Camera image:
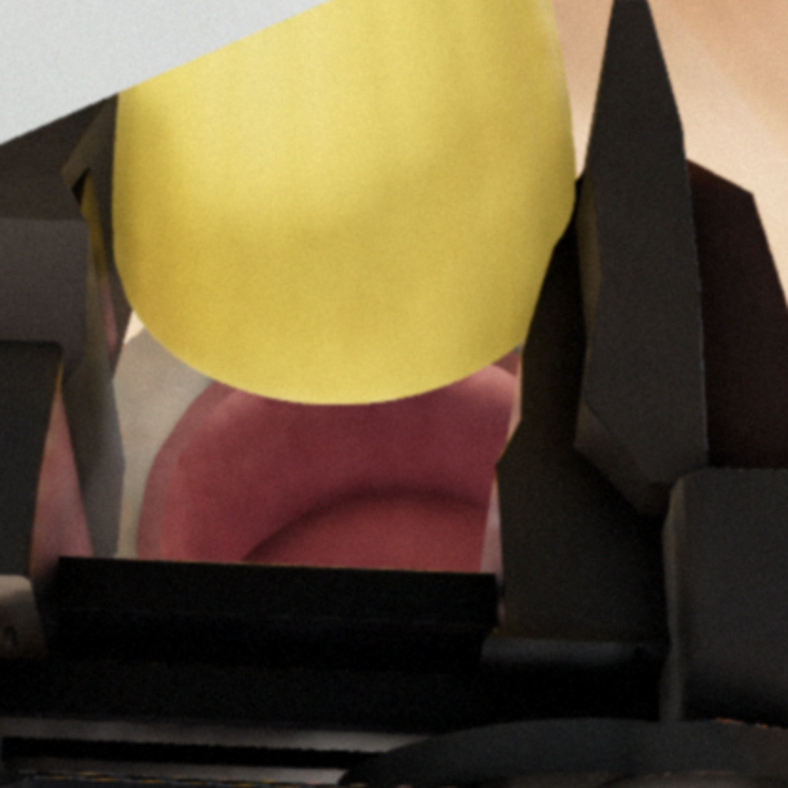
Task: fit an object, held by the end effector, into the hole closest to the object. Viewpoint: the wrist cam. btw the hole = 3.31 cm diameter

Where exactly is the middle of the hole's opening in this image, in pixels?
[378, 520]
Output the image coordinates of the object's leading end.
[347, 255]
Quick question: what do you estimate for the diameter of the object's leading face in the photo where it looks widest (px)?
444 px
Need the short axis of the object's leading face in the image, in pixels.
305 px
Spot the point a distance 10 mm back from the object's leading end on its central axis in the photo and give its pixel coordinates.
[340, 143]
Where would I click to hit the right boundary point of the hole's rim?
[597, 498]
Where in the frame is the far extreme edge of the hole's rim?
[360, 340]
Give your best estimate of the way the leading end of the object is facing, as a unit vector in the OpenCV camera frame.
[0.06, 0.76, 0.65]
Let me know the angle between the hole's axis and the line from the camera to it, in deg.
30 degrees
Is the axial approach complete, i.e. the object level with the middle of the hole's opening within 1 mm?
no
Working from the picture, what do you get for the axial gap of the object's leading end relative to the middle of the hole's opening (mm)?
28.6 mm
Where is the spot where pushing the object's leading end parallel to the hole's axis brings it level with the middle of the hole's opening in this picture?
[370, 477]
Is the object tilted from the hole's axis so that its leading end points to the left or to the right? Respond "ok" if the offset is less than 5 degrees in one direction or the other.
ok
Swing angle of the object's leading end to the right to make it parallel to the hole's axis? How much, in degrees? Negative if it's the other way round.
1
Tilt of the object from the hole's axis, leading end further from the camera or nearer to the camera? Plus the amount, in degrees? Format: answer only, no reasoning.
nearer, 10 degrees
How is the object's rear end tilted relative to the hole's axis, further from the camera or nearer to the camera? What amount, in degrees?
further, 10 degrees
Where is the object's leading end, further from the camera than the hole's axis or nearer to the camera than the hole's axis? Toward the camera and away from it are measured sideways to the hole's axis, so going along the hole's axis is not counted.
further
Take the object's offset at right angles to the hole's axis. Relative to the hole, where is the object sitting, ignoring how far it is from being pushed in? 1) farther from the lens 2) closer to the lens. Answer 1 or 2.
1
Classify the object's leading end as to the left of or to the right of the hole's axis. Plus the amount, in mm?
left, 0.3 mm
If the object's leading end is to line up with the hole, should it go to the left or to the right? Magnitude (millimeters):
right, 0.3 mm
